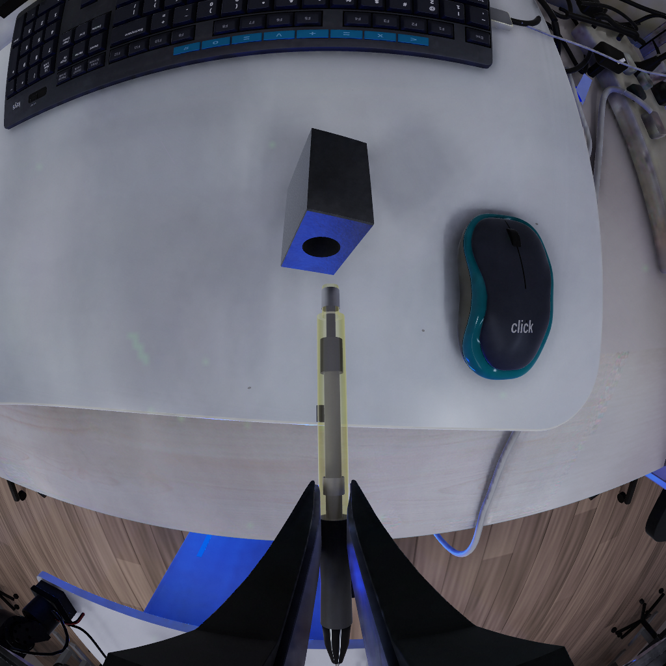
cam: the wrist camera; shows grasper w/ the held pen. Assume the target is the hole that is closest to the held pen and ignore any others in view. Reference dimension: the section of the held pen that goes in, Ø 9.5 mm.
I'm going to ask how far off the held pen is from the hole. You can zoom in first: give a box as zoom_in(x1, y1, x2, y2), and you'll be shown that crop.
zoom_in(220, 190, 400, 370)
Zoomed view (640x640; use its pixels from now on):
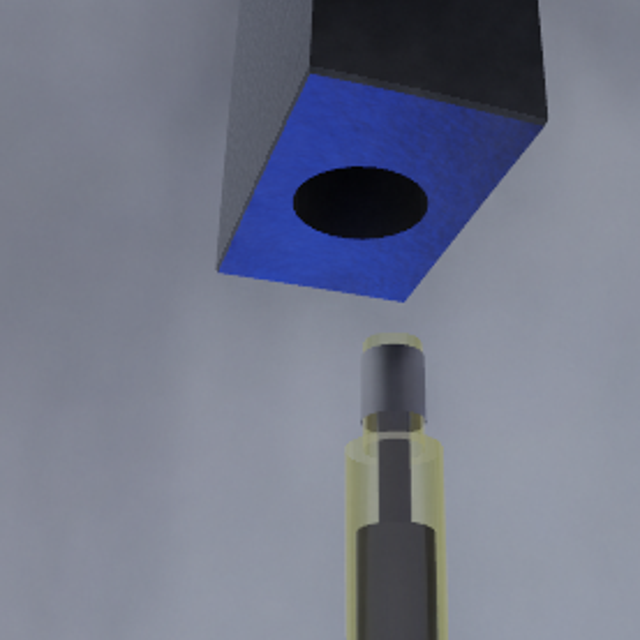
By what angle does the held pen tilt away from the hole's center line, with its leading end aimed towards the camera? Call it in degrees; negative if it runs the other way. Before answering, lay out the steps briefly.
If it were straight, the held pen would be seen about 64° from end-on
It's seen about 64° from end-on
Its back end leans 64 - 64 = 0°
Answer: 0
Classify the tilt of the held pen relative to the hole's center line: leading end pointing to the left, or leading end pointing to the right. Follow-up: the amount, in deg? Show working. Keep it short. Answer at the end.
Leading end at (392,345)
20 mm back along its center line: (395,535)
If it were straight, that would be at (392,535)
The difference has a component of 3.4 px to the right
At about 10.57 px/mm, that's 3.4 / 10.57 = 0.3 mm
Its back end leans asin(0.3 / 20) = 1° that way, so its leading end points to the left
Answer: 1° left
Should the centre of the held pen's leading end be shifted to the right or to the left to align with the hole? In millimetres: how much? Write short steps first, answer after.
Leading end at (392,345), hole at (360,204)
Gap along the axis ≈ 12.6 mm
Pushed straight in, it lands at (392,238)
Its miss has a component of 32.5 px to the right
Scale that way ≈ 9.75 px/mm
Offset = 32.5 / 9.75 = 3.3 mm
Answer: 3.3 mm left
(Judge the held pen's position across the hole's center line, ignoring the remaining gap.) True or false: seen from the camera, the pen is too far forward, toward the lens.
False
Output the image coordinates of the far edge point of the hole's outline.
(360,239)
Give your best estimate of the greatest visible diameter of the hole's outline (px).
136
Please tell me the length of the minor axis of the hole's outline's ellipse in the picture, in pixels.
73
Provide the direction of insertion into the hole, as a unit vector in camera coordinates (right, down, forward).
[0.00, -0.95, 0.31]
